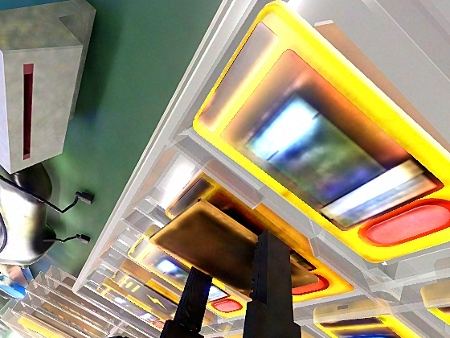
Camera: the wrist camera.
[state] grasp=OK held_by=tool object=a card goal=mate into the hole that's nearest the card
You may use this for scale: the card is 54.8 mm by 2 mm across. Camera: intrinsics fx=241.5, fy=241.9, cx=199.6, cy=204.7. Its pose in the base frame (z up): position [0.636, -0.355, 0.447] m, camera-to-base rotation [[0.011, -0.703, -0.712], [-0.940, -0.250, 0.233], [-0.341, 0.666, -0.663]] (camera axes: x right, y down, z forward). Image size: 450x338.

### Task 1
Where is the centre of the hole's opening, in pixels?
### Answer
[27, 120]
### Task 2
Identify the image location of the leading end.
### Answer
[170, 222]
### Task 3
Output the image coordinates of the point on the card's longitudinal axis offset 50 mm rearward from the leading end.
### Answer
[239, 264]
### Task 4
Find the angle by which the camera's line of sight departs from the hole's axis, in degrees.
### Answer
57°
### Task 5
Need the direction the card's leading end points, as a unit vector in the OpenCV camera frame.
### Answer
[-0.78, -0.52, -0.33]
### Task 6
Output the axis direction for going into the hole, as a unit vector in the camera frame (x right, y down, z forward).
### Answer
[-0.68, -0.73, -0.05]
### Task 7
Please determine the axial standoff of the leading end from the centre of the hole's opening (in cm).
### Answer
8.62 cm
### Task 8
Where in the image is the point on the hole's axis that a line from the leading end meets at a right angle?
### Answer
[145, 244]
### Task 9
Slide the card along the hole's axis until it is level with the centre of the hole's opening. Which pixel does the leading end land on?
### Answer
[54, 98]
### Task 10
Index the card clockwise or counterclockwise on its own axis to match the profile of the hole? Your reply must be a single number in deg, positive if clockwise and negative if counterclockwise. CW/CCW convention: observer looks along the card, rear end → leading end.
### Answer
-2
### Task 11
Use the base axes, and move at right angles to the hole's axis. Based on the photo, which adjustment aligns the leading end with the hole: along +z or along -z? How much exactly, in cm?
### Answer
+z, 1.32 cm
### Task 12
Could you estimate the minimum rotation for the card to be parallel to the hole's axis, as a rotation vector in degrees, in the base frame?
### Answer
[-17, 12, 3]
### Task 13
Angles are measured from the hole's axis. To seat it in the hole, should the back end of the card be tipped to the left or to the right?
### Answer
left
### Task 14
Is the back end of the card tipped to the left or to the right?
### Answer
right
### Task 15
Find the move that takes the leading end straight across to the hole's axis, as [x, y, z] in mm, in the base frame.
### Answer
[-7.2, 8.4, 13.2]
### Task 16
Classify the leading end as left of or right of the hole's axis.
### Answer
Right
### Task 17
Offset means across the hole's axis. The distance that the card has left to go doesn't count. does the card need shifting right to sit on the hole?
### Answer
no
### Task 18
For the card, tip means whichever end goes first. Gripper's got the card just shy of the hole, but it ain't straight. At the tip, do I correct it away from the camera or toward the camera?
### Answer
Away
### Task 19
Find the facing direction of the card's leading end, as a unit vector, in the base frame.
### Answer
[0.60, 0.79, 0.14]
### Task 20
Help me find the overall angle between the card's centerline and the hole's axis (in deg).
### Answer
21°
